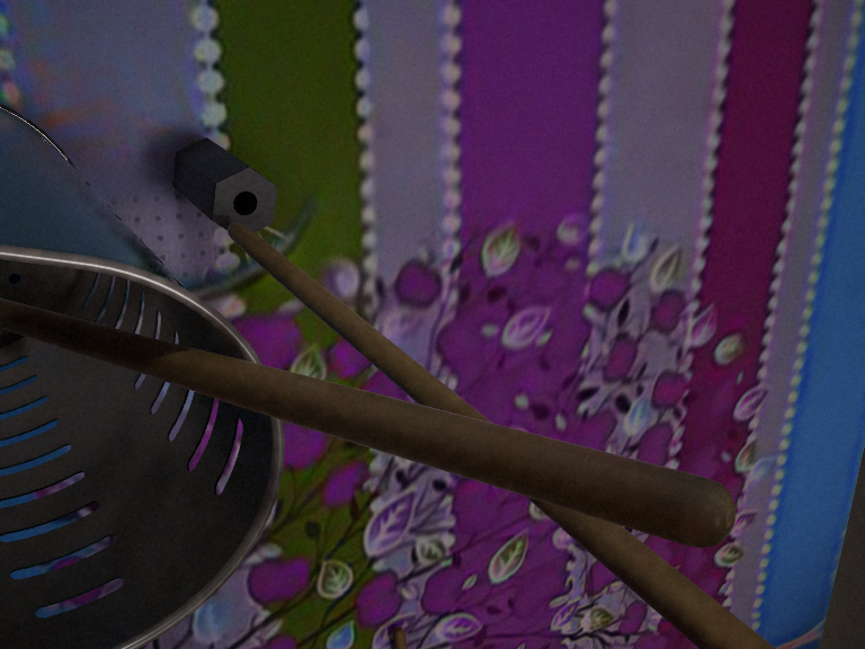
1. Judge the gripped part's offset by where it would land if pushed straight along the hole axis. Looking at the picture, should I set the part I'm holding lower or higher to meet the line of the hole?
higher
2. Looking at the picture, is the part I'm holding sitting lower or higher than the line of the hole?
lower
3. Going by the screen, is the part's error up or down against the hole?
The error is down on the screen.
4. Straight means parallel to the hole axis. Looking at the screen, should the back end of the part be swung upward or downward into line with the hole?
upward
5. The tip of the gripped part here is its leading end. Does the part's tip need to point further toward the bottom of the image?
Yes
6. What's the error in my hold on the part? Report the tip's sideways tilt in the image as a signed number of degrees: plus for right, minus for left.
-6.1°
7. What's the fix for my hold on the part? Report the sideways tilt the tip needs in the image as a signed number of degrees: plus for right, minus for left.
6.1°
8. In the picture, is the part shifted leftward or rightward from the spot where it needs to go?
It's shifted leftward.
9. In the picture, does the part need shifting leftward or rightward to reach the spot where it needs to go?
It needs shifting rightward.
